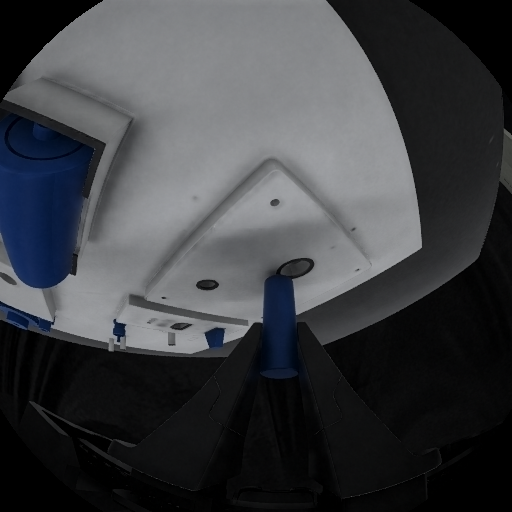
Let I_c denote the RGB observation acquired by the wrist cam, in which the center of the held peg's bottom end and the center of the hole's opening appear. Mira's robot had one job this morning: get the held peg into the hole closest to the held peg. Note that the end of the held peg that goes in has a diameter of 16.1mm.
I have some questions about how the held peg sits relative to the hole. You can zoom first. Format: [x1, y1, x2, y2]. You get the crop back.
[190, 220, 380, 410]
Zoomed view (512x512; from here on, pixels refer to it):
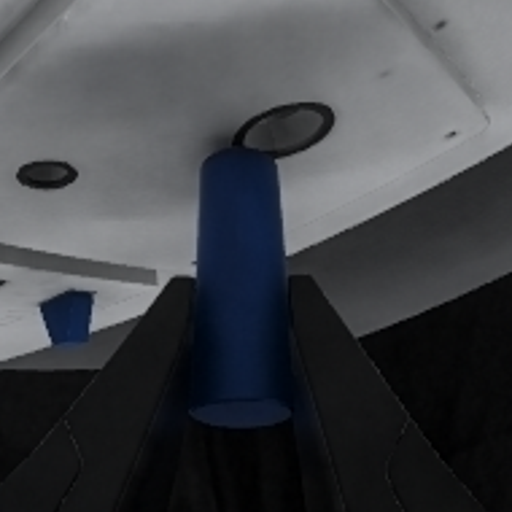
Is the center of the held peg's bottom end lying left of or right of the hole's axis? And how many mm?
Left, 11.0 mm
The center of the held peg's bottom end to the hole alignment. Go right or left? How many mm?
Right, 11.0 mm
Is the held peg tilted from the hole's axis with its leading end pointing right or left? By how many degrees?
Right, 8°
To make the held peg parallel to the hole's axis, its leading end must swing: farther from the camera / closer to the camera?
Closer
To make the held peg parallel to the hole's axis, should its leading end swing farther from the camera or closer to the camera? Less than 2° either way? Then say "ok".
Closer
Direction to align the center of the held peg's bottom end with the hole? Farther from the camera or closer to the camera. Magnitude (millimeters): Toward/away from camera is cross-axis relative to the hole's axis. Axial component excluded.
Closer, 1.4 mm
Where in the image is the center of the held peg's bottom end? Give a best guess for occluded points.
(238, 171)
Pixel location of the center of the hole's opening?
(284, 132)
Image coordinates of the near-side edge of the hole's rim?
(280, 112)
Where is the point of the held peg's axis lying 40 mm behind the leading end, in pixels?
(241, 358)
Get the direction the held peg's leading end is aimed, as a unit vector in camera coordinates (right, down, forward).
[0.06, -0.66, 0.75]
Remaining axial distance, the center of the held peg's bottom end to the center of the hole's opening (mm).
5.1 mm
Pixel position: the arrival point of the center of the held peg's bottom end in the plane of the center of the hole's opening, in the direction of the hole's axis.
(233, 150)
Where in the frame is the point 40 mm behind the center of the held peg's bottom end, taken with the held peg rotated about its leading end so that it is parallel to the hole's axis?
(283, 366)
